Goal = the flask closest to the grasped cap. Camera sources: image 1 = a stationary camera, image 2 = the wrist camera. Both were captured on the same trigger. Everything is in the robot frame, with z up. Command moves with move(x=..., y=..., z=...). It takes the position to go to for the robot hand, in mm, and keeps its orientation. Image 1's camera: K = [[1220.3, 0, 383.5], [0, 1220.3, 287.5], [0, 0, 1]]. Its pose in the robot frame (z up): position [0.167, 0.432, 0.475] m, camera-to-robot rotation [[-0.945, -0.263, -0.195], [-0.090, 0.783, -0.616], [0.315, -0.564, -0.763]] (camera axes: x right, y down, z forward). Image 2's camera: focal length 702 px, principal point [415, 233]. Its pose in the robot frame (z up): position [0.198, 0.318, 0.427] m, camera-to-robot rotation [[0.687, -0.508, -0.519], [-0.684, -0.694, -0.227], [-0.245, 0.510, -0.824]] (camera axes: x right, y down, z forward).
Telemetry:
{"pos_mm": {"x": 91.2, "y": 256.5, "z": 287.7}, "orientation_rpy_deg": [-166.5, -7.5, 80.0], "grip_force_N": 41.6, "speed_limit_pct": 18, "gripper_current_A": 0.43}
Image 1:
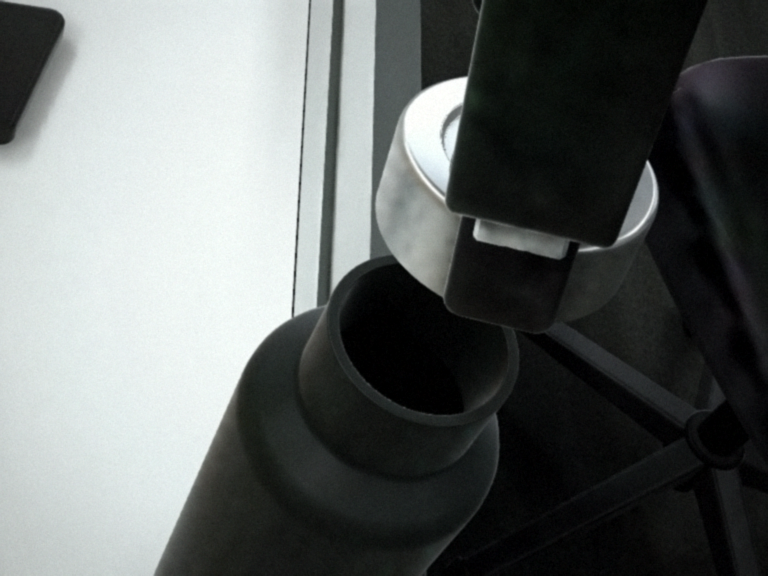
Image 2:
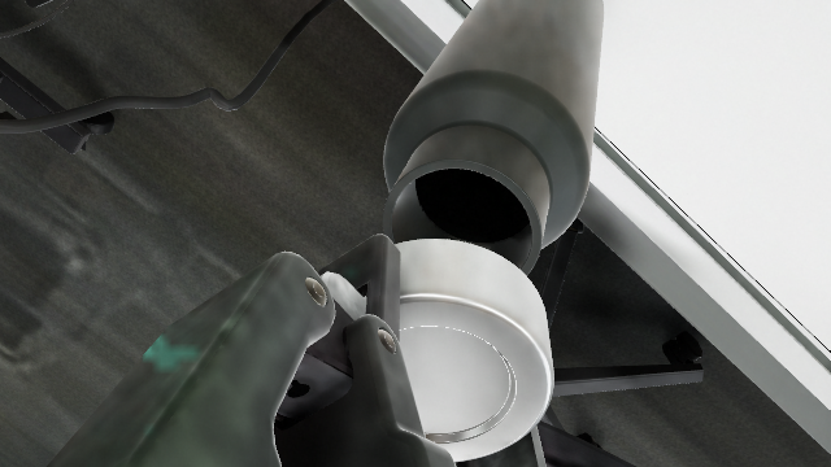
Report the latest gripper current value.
0.43 A

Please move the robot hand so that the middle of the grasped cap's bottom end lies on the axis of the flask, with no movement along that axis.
move(x=95.2, y=262.1, z=287.7)
